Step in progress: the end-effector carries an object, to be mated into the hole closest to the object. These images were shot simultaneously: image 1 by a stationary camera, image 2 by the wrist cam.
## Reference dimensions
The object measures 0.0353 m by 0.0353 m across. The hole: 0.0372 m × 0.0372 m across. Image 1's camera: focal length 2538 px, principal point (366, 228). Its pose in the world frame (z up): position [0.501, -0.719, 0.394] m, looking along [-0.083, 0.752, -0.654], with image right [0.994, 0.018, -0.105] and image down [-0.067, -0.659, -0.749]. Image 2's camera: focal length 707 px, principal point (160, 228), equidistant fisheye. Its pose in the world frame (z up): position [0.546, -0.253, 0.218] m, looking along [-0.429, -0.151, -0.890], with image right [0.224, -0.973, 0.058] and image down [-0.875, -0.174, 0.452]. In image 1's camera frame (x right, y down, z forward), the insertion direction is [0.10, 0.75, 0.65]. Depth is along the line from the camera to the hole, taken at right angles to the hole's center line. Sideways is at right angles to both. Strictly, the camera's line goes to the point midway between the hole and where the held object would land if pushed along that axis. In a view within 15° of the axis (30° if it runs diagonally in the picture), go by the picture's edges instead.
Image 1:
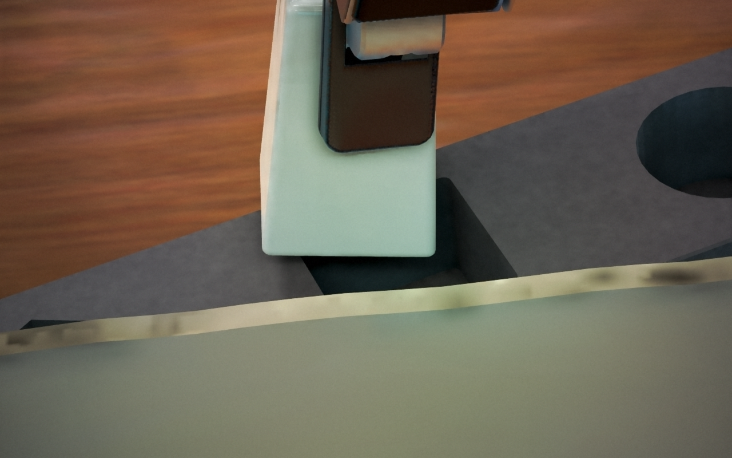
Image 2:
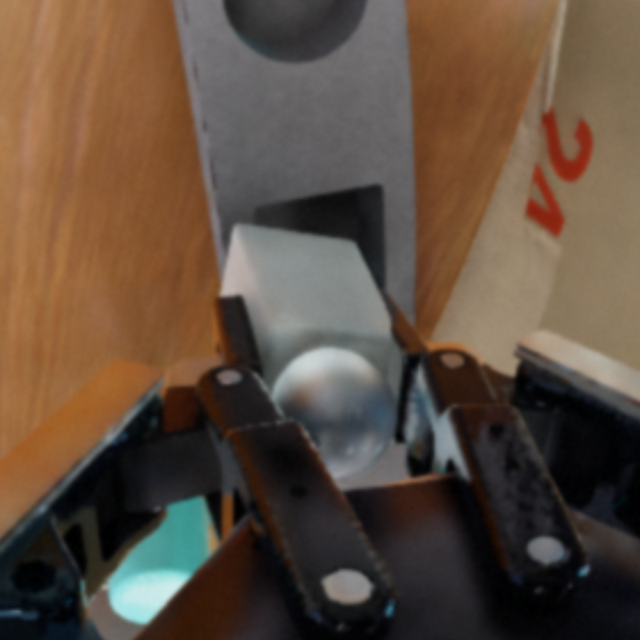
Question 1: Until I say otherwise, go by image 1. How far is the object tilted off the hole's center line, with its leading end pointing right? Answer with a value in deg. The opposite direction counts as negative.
-9
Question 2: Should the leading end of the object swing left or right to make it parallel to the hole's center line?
right
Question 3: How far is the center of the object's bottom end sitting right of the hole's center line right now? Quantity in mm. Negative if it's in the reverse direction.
-10.1
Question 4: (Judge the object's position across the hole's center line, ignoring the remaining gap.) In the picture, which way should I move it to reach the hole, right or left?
right
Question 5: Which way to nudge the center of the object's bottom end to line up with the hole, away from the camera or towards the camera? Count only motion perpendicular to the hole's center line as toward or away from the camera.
towards
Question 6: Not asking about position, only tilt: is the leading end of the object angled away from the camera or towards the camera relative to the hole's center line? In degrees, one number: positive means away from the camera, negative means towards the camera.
-5
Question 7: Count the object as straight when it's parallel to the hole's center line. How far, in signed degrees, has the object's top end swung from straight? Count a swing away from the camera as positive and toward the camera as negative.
+5°
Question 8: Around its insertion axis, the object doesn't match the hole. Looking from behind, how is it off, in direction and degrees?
Clockwise by 19°
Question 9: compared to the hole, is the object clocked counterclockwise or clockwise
clockwise
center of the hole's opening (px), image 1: (400, 254)
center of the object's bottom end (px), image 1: (345, 208)
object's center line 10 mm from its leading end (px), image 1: (347, 169)
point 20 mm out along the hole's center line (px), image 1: (391, 181)
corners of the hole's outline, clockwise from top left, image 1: (285, 231), (447, 175), (520, 279), (351, 340)
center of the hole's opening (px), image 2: (323, 253)
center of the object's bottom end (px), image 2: (283, 289)
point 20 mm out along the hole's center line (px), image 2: (343, 289)
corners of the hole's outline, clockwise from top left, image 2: (253, 207), (382, 182), (385, 294), (267, 318)
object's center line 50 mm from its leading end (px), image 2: (317, 375)
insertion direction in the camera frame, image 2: [-0.06, -0.45, 0.89]
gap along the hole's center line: 4.8 mm
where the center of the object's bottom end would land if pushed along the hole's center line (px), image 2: (279, 280)
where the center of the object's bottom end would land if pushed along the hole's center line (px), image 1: (348, 226)
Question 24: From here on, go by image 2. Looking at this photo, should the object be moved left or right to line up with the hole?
It should be moved right.
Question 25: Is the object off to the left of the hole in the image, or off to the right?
It's off to the left.
